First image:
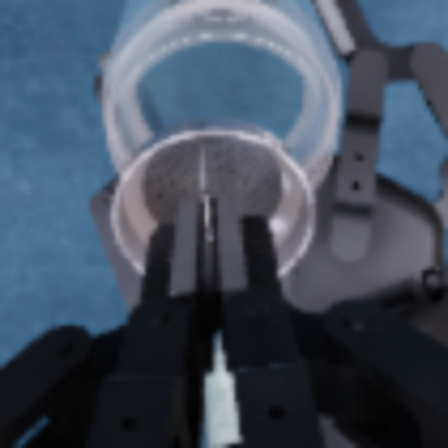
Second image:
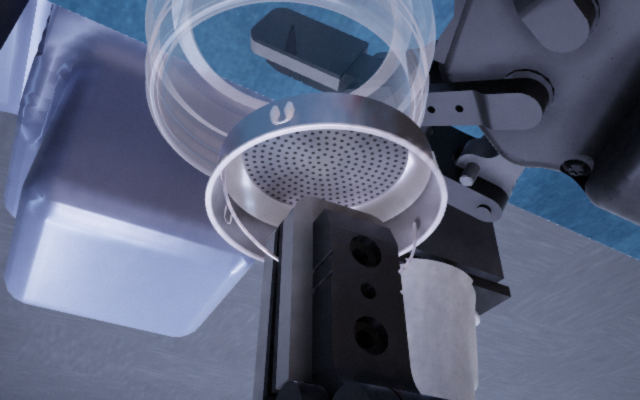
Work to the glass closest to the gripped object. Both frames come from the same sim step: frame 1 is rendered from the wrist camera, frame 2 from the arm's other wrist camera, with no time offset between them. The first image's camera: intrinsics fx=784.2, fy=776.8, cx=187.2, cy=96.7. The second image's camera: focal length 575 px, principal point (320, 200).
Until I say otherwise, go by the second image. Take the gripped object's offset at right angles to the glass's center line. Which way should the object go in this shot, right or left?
It should go left.

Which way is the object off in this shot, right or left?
It's off to the right.

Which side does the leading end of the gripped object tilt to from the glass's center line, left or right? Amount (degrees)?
2° left

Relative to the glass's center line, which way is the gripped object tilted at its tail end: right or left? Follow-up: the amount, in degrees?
2° right

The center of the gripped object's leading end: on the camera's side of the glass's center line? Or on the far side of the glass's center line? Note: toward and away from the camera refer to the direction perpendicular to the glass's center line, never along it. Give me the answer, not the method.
far side

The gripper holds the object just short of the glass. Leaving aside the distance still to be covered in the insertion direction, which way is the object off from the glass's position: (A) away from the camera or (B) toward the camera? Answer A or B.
A
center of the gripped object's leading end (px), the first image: (212, 187)
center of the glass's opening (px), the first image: (221, 138)
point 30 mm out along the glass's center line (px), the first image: (223, 197)
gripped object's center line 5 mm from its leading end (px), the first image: (212, 197)
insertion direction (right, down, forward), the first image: [0.03, -0.41, 0.91]
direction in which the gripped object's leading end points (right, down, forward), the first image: [0.01, -0.44, 0.90]
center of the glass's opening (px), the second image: (286, 113)
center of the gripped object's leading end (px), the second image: (325, 159)
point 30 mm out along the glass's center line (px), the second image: (277, 223)
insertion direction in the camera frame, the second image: [0.02, -0.79, 0.62]
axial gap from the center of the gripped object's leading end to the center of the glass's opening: 0.006 m
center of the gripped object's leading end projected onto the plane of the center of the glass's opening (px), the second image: (325, 141)
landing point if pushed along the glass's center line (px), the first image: (212, 177)
